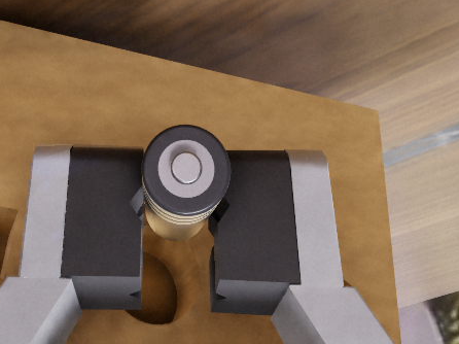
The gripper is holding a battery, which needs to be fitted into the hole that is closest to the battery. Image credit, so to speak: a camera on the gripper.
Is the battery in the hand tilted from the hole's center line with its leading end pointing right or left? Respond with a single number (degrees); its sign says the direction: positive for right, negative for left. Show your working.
Leading end at [175, 208]
30 mm back along its center line: [182, 184]
If it were straight, that would be at [239, 129]
The difference has a component of 56.2 px left
At about 7.2 px/mm, that's 56.2 / 7.2 = 7.8 mm
Its rear end leans asin(7.8 / 30) = 15° that way, so its leading end points right
Answer: 15

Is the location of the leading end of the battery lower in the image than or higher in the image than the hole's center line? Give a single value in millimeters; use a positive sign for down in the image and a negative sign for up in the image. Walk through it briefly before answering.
Leading end at [175, 208], hole at [154, 273]
Gap along the axis ≈ 10.0 mm
Pushed straight in, it lands at [159, 228]
Its miss has a component of 44.7 px up in the image
Scale that way ≈ 5.97 px/mm
Offset = 44.7 / 5.97 = 7.5 mm
Answer: -7.5

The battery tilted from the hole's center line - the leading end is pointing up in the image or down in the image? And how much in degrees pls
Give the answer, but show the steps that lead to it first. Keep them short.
Leading end at [175, 208]
30 mm back along its center line: [182, 184]
If it were straight, that would be at [239, 129]
The difference has a component of 54.1 px down in the image
At about 7.16 px/mm, that's 54.1 / 7.16 = 7.6 mm
Its rear end leans asin(7.6 / 30) = 15° that way, so its leading end points up in the image
Answer: 15 degrees up

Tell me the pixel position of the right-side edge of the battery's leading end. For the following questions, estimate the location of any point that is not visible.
[206, 210]

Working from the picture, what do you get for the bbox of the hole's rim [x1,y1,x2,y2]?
[108, 225, 200, 324]

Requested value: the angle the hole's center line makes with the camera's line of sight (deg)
22

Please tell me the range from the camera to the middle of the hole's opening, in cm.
14.2 cm
